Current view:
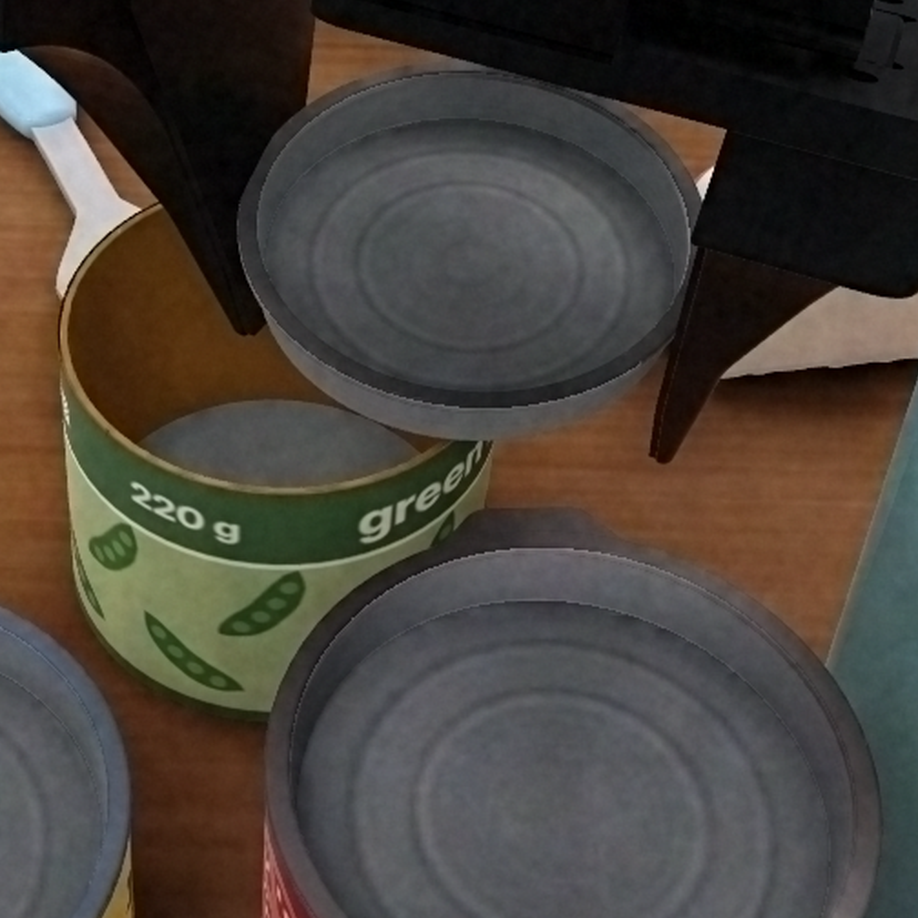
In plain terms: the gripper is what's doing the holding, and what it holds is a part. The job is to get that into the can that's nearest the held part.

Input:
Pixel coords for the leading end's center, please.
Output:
(467, 273)
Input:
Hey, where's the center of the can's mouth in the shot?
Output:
(282, 323)
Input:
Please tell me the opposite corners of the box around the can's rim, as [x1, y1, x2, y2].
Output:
[67, 182, 497, 488]
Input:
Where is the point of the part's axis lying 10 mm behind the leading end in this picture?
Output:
(471, 224)
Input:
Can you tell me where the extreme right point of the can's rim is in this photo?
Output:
(499, 337)
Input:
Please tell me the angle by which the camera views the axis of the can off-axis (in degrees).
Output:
45 degrees
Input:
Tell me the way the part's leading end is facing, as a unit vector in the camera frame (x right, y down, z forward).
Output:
[0.01, 0.66, 0.75]
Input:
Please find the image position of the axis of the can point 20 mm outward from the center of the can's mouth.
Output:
(285, 216)
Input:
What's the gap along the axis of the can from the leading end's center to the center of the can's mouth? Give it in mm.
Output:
6.7 mm
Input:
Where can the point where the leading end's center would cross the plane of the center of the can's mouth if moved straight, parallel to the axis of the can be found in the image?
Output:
(463, 307)
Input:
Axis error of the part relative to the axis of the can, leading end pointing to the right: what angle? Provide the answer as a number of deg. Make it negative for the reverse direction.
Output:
1
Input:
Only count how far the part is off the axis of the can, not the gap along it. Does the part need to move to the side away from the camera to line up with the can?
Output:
No
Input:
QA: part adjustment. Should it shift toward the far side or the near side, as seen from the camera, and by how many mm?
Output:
Near side, 5.6 mm
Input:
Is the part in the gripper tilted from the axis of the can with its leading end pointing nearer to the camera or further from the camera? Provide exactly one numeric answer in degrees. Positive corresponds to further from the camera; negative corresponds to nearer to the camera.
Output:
5
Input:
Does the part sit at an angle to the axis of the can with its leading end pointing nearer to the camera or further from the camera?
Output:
Further
